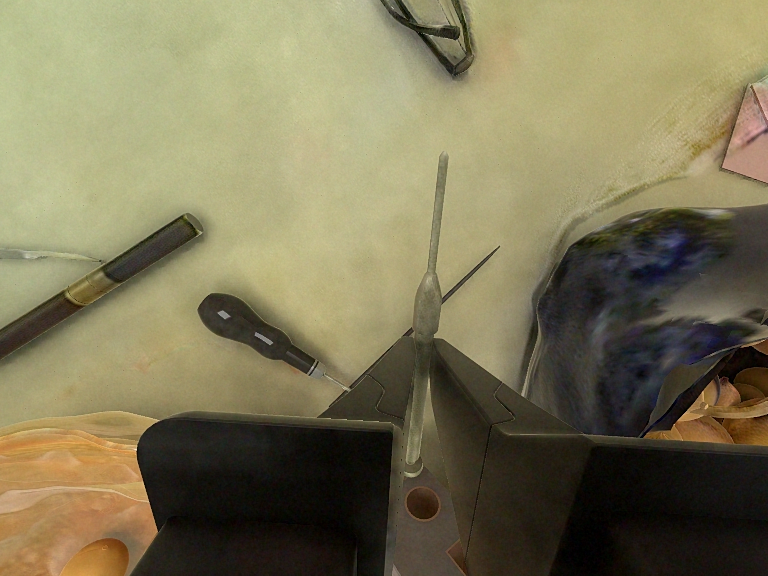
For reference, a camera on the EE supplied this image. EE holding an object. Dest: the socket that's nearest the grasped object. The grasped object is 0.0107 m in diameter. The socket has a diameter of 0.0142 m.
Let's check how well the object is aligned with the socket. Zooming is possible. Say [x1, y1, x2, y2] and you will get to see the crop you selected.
[300, 366, 510, 576]
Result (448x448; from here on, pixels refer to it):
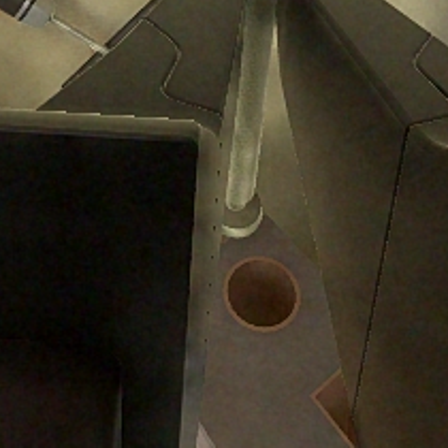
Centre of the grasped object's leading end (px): [233, 216]
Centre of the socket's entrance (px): [261, 292]
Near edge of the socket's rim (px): [262, 327]
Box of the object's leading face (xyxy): [207, 192, 259, 242]
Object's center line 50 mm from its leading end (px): [255, 22]
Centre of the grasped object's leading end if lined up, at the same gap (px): [261, 212]
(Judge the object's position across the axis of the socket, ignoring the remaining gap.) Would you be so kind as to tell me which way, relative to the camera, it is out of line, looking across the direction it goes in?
Toward the camera
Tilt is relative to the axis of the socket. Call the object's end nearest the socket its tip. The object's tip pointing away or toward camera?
away
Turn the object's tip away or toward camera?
toward
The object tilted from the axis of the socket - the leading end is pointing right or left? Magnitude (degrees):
Left, 5 degrees
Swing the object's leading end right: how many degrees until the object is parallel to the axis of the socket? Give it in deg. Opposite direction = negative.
5
